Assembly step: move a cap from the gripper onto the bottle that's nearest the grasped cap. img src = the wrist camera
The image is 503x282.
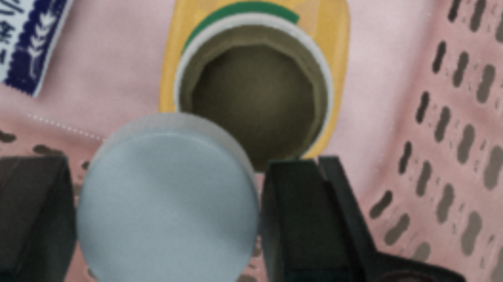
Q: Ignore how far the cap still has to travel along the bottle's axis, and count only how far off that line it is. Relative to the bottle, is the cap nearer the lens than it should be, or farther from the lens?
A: Farther
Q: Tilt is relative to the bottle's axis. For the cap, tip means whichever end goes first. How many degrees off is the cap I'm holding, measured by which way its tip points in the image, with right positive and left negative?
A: -3.8°
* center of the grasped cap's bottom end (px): [170, 200]
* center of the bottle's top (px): [253, 105]
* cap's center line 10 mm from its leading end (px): [168, 216]
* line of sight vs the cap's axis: 18.5°
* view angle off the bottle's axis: 12.8°
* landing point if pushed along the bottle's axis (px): [179, 174]
